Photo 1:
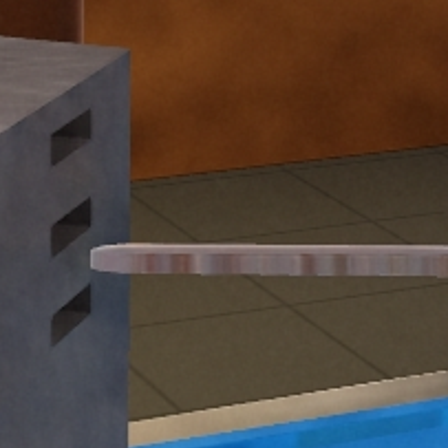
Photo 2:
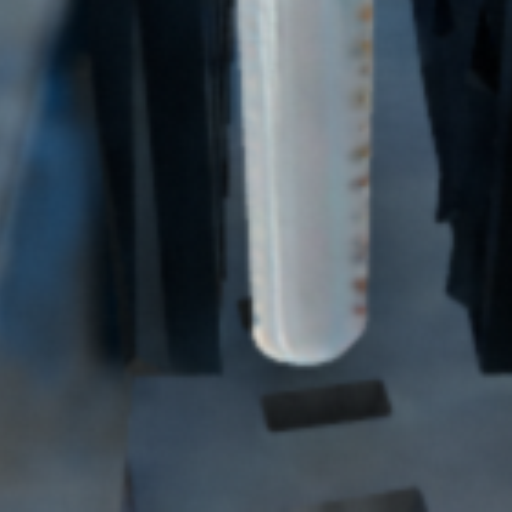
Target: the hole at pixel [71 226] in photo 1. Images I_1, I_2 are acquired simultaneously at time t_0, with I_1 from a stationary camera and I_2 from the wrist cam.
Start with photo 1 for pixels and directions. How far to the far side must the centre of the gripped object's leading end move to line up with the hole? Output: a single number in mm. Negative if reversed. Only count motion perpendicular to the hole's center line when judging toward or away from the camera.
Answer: -2

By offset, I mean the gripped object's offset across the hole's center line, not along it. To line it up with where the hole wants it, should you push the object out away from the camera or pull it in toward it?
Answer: Pull in

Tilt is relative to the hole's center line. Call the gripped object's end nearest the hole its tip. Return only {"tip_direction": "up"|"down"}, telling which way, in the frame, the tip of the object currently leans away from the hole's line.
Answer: {"tip_direction": "down"}

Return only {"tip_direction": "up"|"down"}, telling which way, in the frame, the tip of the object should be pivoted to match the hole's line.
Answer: {"tip_direction": "up"}

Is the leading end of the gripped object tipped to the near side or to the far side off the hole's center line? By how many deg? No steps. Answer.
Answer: 8 degrees to the near side

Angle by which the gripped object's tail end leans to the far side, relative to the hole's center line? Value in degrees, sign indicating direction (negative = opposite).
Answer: +8

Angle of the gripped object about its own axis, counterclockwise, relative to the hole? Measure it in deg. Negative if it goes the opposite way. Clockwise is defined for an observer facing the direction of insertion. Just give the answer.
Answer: -11
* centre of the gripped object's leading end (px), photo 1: (91, 257)
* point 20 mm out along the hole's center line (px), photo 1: (255, 249)
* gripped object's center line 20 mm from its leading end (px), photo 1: (281, 259)
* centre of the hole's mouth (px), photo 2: (326, 405)
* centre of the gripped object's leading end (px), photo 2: (305, 355)
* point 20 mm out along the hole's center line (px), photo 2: (363, 231)
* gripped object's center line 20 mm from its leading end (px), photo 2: (303, 200)
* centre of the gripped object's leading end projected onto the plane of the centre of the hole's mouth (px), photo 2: (303, 369)
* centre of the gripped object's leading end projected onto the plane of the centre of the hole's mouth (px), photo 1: (75, 255)
